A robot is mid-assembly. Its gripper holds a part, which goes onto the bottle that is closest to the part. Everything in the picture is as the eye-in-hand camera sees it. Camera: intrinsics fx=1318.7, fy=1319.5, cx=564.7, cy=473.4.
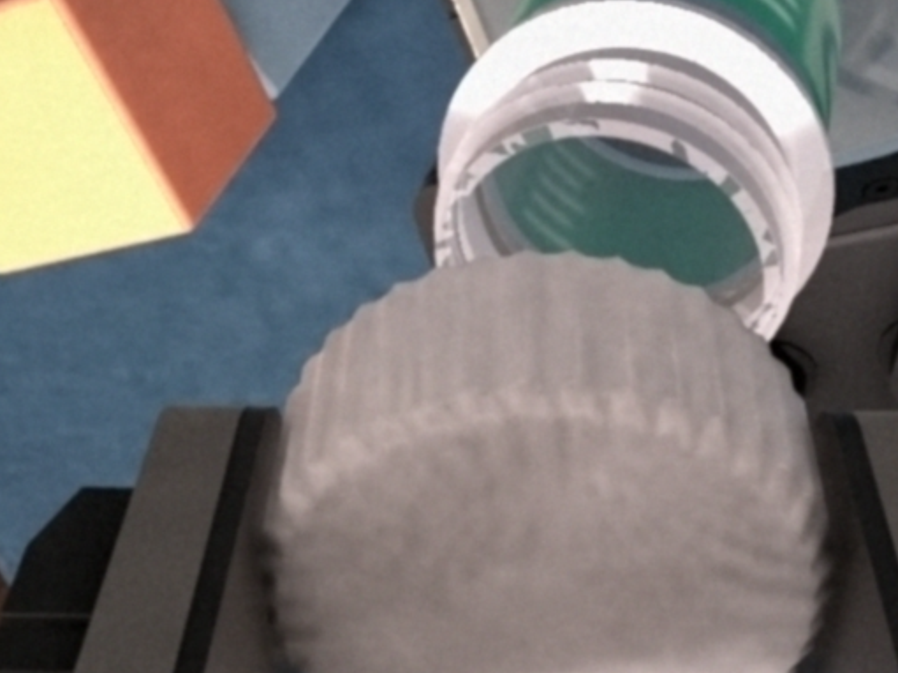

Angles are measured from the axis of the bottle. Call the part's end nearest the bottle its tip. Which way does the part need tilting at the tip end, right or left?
Right
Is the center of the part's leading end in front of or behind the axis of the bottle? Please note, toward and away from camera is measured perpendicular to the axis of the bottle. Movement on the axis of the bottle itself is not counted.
in front
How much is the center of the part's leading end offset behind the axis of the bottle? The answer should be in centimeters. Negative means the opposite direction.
-0.25
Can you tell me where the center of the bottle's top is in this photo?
[604, 280]
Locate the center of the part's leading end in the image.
[545, 467]
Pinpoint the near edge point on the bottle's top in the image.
[650, 127]
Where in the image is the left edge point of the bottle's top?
[435, 229]
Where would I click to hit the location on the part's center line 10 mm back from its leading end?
[546, 572]
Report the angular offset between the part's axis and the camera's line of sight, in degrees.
43°
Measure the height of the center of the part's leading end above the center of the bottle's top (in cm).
2.69 cm
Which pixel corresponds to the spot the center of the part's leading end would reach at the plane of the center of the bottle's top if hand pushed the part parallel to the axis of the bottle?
[608, 256]
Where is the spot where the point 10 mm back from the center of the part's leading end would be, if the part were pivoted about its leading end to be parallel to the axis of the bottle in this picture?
[515, 570]
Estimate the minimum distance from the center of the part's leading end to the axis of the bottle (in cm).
0.25 cm
